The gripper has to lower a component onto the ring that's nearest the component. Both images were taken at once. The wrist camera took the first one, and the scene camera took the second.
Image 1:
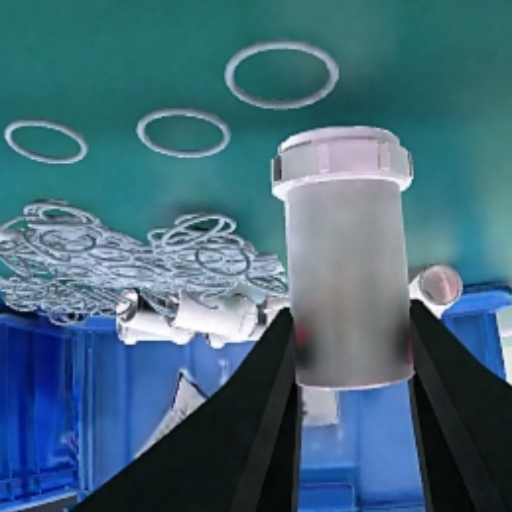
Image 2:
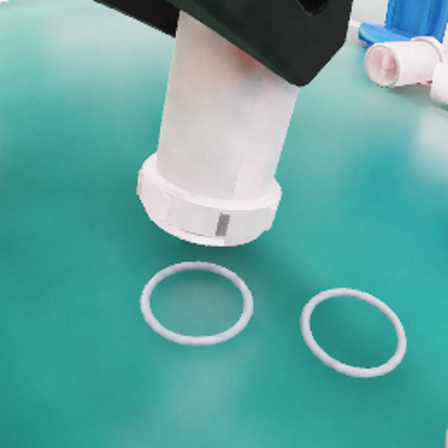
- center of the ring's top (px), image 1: [281, 79]
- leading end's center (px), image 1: [338, 144]
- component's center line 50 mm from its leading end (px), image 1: [355, 377]
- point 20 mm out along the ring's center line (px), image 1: [283, 165]
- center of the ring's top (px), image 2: [197, 298]
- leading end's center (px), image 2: [204, 214]
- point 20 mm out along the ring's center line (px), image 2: [200, 222]
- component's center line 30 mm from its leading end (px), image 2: [233, 84]
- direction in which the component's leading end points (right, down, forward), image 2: [-0.17, 0.72, 0.68]
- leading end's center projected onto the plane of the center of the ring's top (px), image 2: [202, 250]
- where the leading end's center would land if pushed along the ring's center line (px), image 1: [335, 103]

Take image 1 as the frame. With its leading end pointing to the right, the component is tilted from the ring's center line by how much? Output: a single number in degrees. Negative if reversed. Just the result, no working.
-0.2

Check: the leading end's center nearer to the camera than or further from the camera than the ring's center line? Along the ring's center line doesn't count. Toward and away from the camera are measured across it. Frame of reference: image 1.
further

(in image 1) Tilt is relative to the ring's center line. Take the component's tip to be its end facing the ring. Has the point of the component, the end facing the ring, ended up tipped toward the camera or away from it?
Toward the camera

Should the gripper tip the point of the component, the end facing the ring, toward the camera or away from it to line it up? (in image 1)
Away from it

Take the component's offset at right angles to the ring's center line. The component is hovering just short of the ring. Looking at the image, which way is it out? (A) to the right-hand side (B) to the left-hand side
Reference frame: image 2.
A

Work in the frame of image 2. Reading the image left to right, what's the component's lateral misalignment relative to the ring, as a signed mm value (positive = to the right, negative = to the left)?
+0.7 mm
